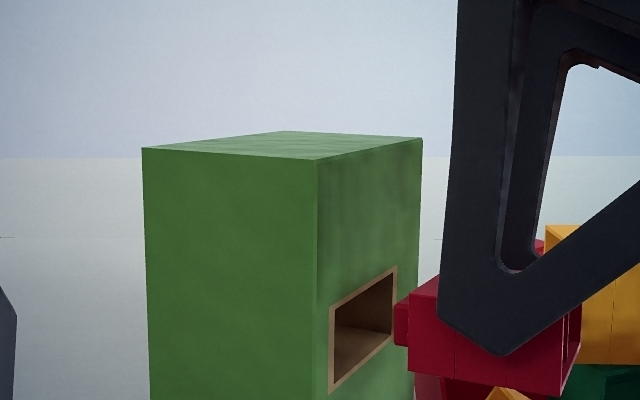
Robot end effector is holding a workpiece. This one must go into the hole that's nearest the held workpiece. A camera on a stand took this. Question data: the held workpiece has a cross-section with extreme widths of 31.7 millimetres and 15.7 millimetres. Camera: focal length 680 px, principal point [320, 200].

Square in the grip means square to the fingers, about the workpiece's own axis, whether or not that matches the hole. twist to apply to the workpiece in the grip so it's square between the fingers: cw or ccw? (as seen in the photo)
cw

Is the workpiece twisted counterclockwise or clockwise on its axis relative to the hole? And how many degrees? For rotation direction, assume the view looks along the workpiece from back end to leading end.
clockwise, 3 deg

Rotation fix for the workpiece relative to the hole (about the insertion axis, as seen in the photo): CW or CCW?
CCW

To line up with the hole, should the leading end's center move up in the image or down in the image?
down

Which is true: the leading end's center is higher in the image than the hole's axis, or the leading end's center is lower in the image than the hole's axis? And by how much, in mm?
higher, 4.8 mm

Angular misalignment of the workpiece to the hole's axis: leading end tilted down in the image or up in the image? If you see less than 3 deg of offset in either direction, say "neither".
neither

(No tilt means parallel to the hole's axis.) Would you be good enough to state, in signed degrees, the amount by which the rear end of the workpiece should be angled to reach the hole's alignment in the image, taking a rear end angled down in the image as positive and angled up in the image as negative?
+2°

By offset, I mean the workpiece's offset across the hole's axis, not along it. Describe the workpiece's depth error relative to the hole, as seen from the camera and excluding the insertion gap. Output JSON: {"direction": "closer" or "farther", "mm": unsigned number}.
{"direction": "closer", "mm": 2.4}

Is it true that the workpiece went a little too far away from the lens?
No
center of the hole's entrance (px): [365, 323]
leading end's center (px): [413, 310]
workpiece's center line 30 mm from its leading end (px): [556, 329]
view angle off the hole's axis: 68 deg
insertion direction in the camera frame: [-0.88, -0.09, 0.46]
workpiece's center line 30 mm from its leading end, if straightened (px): [555, 334]
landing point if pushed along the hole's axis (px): [365, 301]
